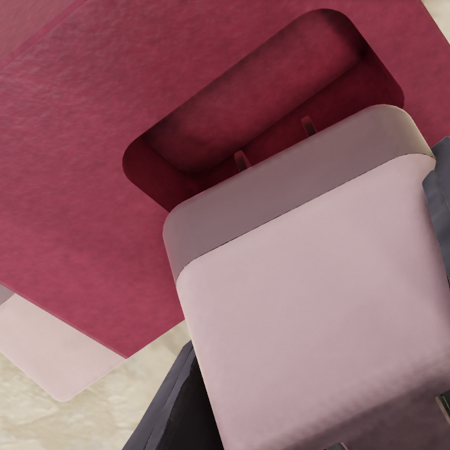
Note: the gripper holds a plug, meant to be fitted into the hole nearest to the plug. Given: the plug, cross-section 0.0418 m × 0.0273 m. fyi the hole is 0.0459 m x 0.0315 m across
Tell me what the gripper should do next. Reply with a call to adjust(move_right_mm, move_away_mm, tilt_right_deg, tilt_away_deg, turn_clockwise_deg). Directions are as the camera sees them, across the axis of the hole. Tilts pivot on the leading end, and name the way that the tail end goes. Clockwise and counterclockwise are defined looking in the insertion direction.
adjust(-0.8, 0.3, 1, 0, -11)
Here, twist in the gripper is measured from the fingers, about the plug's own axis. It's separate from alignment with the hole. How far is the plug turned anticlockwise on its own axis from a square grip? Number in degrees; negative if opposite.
-16
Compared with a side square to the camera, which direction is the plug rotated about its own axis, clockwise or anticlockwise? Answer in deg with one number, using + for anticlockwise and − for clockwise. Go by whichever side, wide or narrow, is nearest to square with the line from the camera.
5
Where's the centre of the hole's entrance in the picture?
[266, 134]
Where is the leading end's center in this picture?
[274, 140]
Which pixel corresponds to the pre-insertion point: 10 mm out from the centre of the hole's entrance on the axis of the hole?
[282, 171]
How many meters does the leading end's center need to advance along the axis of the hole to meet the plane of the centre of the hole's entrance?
0.0028 m
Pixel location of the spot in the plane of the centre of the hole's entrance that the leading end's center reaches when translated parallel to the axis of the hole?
[270, 130]
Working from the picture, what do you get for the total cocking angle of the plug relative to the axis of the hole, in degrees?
1
